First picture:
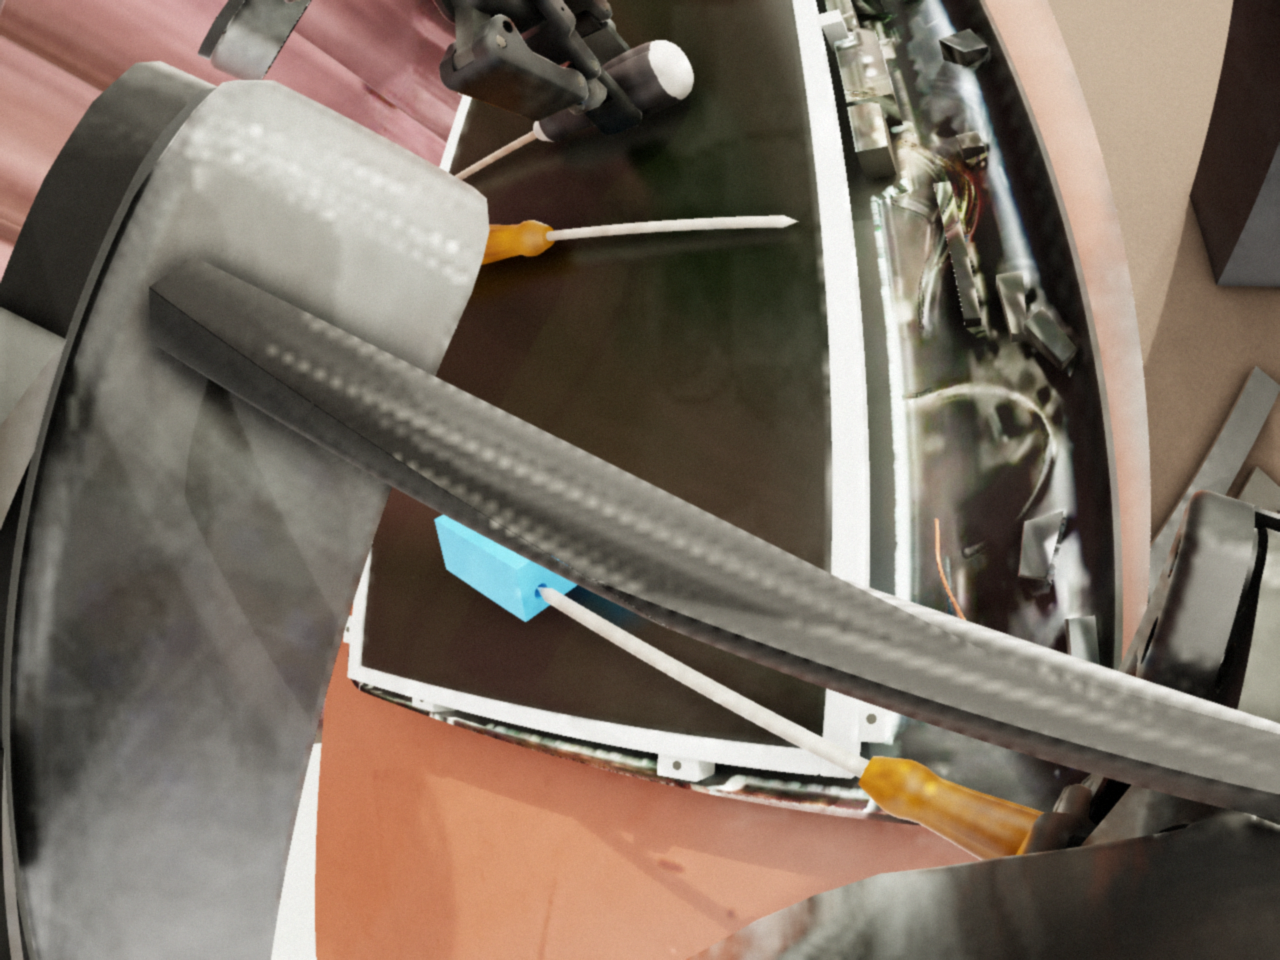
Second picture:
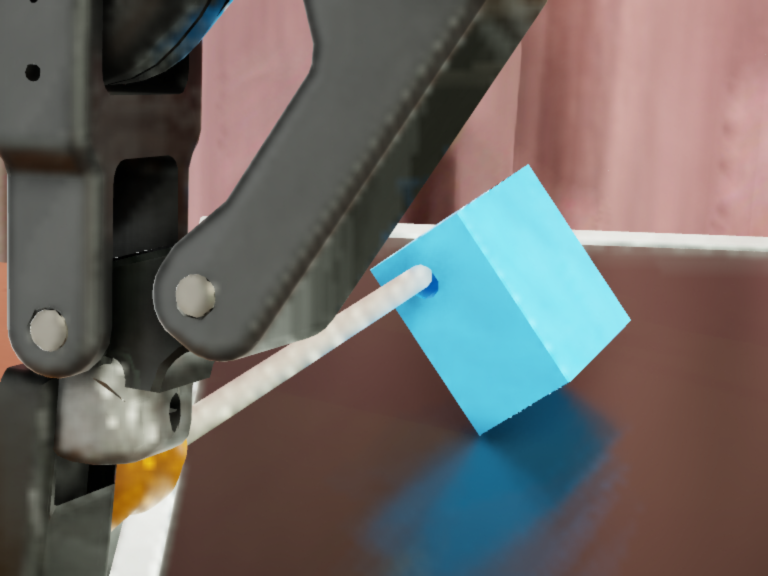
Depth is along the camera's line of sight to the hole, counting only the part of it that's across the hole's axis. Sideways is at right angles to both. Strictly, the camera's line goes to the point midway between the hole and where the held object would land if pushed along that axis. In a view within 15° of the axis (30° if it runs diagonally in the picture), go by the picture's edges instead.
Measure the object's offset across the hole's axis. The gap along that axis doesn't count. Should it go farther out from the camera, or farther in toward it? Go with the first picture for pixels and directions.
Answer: Farther out from the camera, 3.5 mm.
